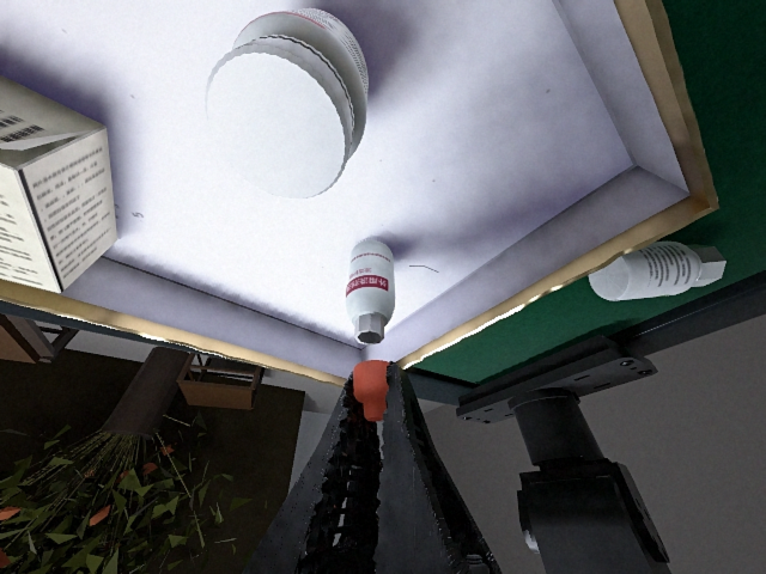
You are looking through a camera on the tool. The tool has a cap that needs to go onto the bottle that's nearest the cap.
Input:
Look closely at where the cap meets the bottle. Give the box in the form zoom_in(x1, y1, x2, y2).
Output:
zoom_in(310, 280, 460, 430)
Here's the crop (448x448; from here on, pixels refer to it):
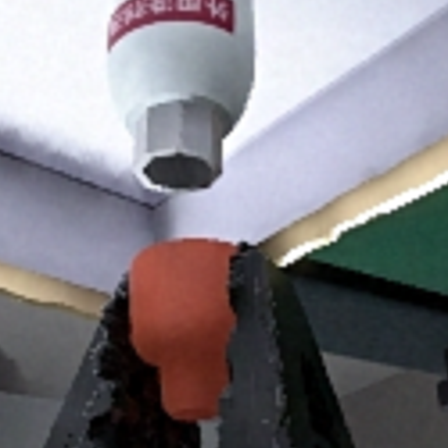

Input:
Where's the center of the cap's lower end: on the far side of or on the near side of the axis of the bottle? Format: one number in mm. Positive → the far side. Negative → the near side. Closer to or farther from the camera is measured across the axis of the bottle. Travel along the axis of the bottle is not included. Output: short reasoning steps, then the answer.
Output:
Leading end at (193, 264), bottle at (178, 172)
Gap along the axis ≈ 13.4 mm
Pushed straight on, it lands at (192, 187)
Its miss has a component of 14.6 px to the far side
Scale that way ≈ 3.15 px/mm
Offset = 14.6 / 3.15 = 4.6 mm
Answer: 4.6

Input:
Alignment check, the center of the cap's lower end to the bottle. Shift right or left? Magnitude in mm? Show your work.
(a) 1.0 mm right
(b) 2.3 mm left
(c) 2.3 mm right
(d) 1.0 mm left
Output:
Leading end at (193, 264), bottle at (178, 172)
Gap along the axis ≈ 13.4 mm
Pushed straight on, it lands at (192, 187)
Its miss has a component of 14.3 px right
Scale that way ≈ 6.2 px/mm
Offset = 14.3 / 6.2 = 2.3 mm
Answer: b
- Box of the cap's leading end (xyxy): [130, 237, 255, 289]
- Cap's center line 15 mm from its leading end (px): (194, 367)
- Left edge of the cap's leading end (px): (130, 266)
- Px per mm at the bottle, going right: 6.3
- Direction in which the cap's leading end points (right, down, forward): [-0.04, -0.76, 0.65]
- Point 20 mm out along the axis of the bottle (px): (177, 295)
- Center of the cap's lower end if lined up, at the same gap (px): (177, 251)
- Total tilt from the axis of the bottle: 1 degree
